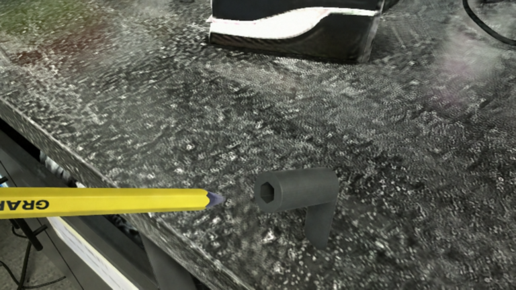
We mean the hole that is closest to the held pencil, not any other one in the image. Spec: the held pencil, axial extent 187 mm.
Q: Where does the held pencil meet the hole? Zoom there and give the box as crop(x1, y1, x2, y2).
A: crop(130, 110, 290, 270)
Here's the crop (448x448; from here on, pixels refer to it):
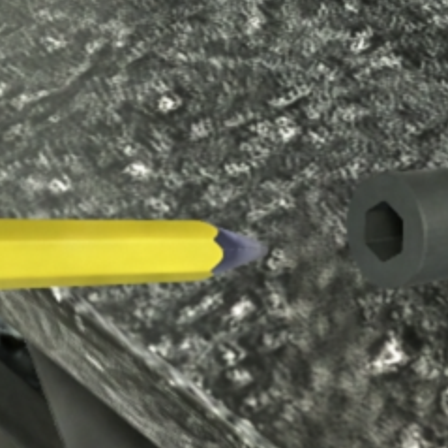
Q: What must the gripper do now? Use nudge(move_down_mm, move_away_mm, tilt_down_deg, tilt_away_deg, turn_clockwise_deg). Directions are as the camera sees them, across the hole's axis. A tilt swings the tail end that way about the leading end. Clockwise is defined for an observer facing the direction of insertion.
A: nudge(-0.2, -4.7, 5, 5, 0)
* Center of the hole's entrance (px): [383, 231]
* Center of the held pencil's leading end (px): [266, 249]
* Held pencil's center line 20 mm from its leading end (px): [140, 251]
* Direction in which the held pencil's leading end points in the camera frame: [0.70, 0.09, 0.71]
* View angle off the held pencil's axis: 49 degrees
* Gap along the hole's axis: 1.74 cm
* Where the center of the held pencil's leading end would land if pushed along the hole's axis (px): [361, 236]
